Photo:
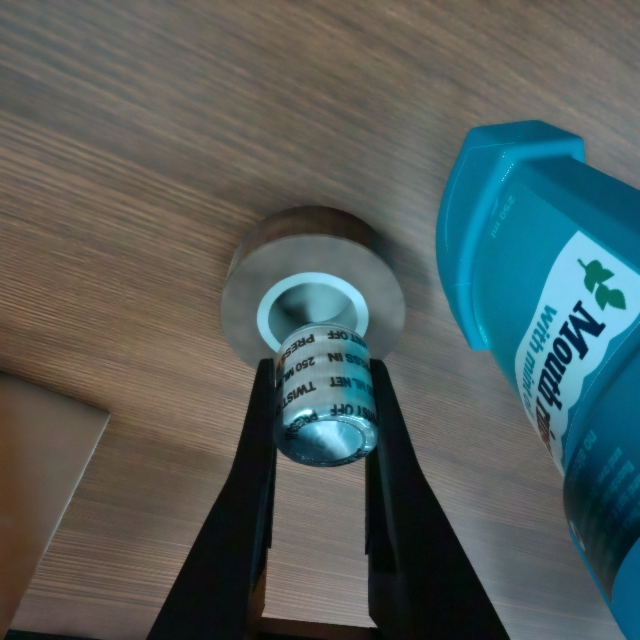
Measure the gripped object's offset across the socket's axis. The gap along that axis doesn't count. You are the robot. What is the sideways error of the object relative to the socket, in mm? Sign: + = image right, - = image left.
+3.5 mm
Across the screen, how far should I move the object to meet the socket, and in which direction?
3.5 mm to the left
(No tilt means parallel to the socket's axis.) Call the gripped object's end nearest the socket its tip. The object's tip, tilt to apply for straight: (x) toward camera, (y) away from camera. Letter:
y
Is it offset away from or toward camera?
Away
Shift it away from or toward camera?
Toward
